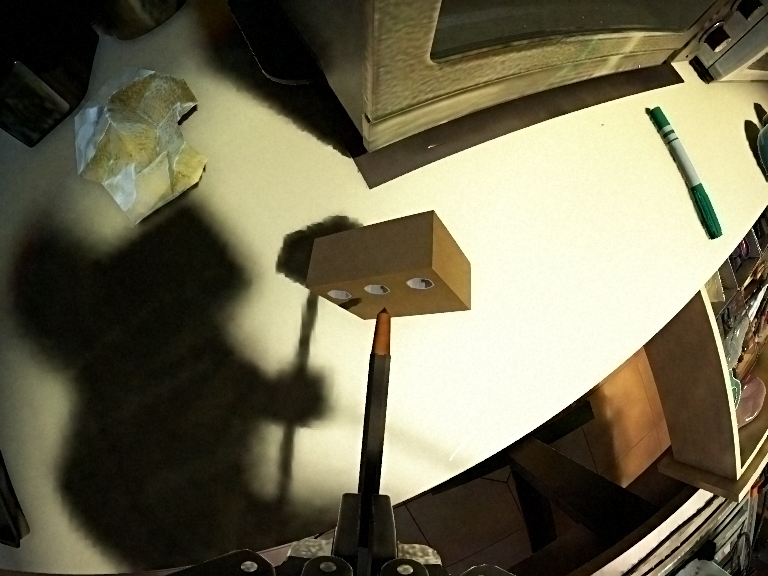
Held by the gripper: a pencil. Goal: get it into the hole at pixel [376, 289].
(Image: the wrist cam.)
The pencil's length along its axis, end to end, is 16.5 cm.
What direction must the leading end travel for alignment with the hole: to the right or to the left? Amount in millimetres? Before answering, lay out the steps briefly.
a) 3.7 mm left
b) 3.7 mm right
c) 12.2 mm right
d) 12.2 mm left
Leading end at x=384, y=307, hole at x=376, y=289
Gap along the axis ≈ 9.1 mm
Pushed straight in, it lands at x=386, y=285
Its miss has a component of 9.3 px to the right
Scale that way ≈ 2.53 px/mm
Offset = 9.3 / 2.53 = 3.7 mm
=> a
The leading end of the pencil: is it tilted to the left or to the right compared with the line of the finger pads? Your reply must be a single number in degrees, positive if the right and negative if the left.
1
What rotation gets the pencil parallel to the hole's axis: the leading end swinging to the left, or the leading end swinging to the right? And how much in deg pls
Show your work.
Leading end at x=384, y=307
50 mm back along its center line: x=373, y=440
If it were straight, that would be at x=372, y=442
The difference has a component of 1.1 px to the right
At about 2.83 px/mm, that's 1.1 / 2.83 = 0.4 mm
Its back end leans asin(0.4 / 50) = 0° that way
=> 0°
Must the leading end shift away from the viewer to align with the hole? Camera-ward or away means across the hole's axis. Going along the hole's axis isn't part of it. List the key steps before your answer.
Leading end at x=384, y=307, hole at x=376, y=289
Gap along the axis ≈ 9.1 mm
Pushed straight in, it lands at x=386, y=285
Its miss has a component of 5.6 px toward the viewer
Scale that way ≈ 0.95 px/mm
Offset = 5.6 / 0.95 = 5.9 mm
=> Yes
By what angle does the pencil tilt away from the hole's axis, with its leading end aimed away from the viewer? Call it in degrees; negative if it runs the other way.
-5
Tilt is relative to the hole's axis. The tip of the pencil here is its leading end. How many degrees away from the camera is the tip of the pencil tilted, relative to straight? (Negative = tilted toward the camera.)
-5°
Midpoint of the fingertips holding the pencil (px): x=366, y=514
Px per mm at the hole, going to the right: 2.5
